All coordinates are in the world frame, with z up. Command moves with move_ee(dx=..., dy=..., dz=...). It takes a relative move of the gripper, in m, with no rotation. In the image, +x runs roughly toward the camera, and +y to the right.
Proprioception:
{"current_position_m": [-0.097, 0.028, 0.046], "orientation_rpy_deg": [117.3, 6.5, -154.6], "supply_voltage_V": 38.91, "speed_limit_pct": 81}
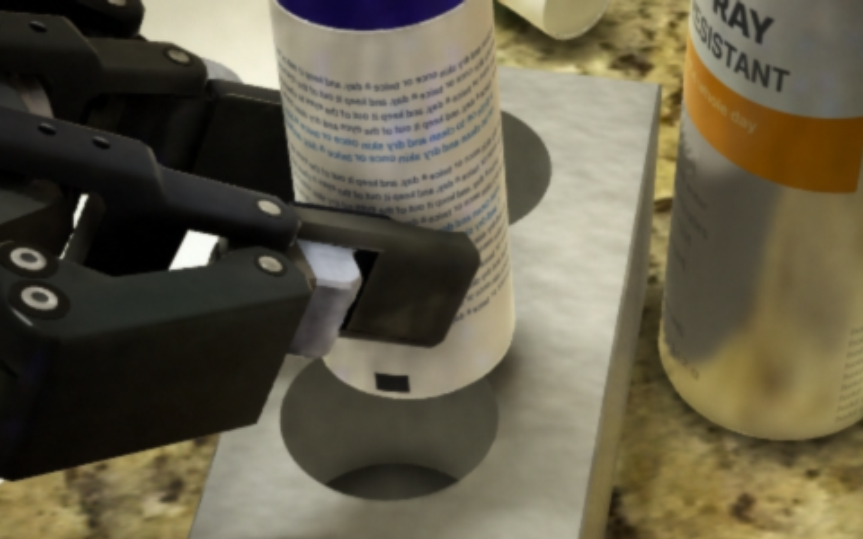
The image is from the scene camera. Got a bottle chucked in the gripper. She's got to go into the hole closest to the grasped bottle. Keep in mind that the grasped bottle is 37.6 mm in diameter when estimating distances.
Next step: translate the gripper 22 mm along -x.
move_ee(dx=-0.022, dy=0.000, dz=0.000)
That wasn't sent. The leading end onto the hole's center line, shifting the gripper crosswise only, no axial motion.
move_ee(dx=0.016, dy=-0.004, dz=0.000)
